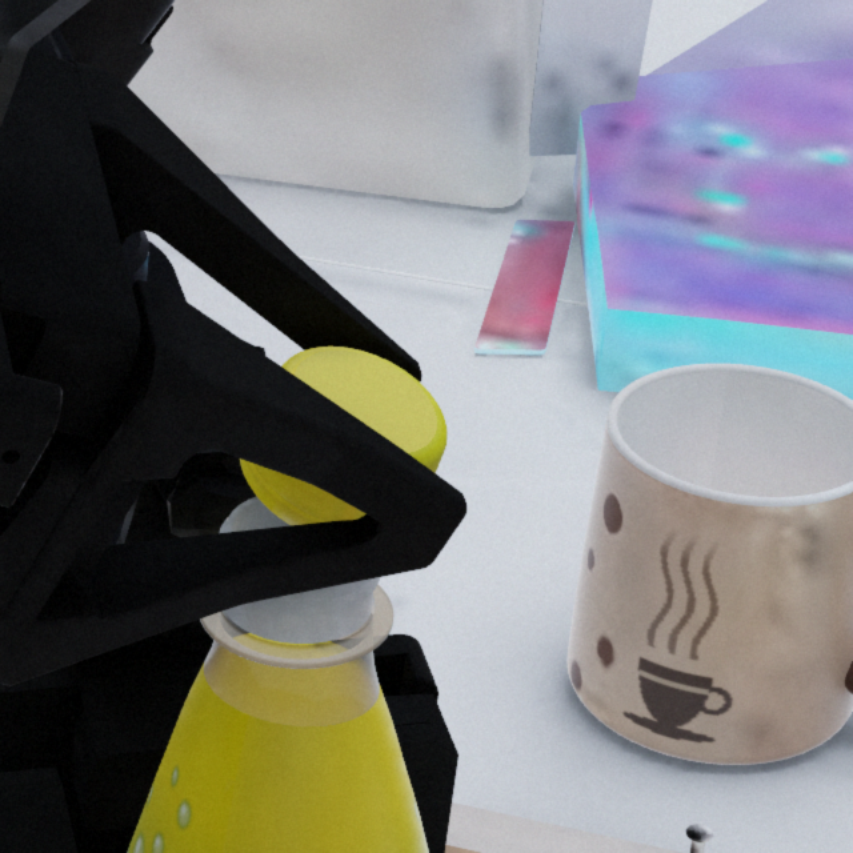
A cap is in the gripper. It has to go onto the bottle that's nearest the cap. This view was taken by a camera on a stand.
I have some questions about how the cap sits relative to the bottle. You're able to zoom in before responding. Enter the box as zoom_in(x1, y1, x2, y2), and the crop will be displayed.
zoom_in(100, 360, 500, 760)
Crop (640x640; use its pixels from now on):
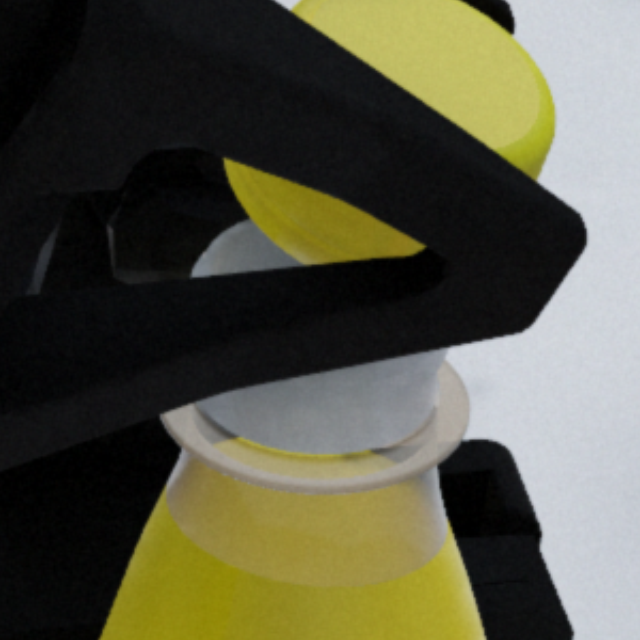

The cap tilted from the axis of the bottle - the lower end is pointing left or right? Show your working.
Lower end at (364, 195)
10 mm back along its center line: (398, 124)
If it were straight, that would be at (369, 110)
The difference has a component of 28.9 px right
At about 9.87 px/mm, that's 28.9 / 9.87 = 2.9 mm
Its top leans asin(2.9 / 10) = 17° that way, so its lower end points left
So: Left

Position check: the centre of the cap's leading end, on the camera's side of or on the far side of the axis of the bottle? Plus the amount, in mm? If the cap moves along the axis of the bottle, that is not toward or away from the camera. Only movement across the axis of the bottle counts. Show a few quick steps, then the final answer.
Lower end at (364, 195), bottle at (322, 269)
Gap along the axis ≈ 6.5 mm
Pushed straight on, it lands at (360, 250)
Its miss has a component of 22.3 px away from the camera
Scale that way ≈ 5.06 px/mm
Offset = 22.3 / 5.06 = 4.4 mm
So: Far side, 4.4 mm

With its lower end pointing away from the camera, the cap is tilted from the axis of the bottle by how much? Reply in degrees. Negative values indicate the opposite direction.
+9
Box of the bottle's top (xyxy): [199, 206, 446, 335]
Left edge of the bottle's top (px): (198, 261)
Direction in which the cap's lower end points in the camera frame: [-0.36, 0.73, 0.58]
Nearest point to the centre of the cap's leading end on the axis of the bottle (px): (326, 215)
